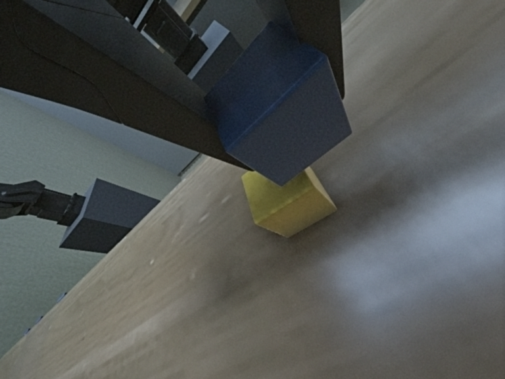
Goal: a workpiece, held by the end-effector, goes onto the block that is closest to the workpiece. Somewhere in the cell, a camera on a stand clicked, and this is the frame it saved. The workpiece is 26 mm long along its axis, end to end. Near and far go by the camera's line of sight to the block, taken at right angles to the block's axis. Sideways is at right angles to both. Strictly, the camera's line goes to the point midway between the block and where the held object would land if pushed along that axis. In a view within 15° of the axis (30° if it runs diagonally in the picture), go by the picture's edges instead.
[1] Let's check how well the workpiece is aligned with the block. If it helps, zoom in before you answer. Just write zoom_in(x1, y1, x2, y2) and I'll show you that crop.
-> zoom_in(180, 20, 480, 320)
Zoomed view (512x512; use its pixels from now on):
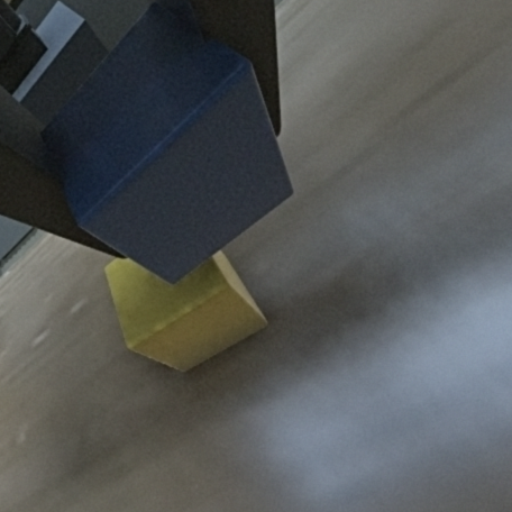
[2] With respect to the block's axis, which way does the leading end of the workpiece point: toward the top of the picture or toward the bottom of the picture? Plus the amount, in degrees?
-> 1° up
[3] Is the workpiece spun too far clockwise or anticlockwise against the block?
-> anticlockwise
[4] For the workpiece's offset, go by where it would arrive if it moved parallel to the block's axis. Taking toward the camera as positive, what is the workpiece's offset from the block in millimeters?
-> 6 mm
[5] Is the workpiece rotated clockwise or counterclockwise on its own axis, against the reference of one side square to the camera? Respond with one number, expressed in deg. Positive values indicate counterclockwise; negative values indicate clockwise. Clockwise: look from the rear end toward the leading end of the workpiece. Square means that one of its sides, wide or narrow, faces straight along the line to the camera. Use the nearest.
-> -1
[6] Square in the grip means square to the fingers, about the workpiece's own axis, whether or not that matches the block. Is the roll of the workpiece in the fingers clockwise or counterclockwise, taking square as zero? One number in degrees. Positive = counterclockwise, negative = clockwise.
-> 1
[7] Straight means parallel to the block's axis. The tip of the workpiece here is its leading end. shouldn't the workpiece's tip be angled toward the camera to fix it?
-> yes
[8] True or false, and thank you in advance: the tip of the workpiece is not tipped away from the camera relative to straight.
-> False
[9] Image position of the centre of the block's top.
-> (154, 274)
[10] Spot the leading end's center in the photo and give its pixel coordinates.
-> (196, 202)
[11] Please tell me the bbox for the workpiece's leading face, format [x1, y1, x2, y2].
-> [125, 123, 297, 288]
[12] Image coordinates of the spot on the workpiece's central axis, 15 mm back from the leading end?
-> (158, 155)
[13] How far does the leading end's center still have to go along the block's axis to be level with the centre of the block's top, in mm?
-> 12 mm
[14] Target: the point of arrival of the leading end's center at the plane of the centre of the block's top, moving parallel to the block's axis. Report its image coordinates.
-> (221, 232)
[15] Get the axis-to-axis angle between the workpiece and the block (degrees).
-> 7
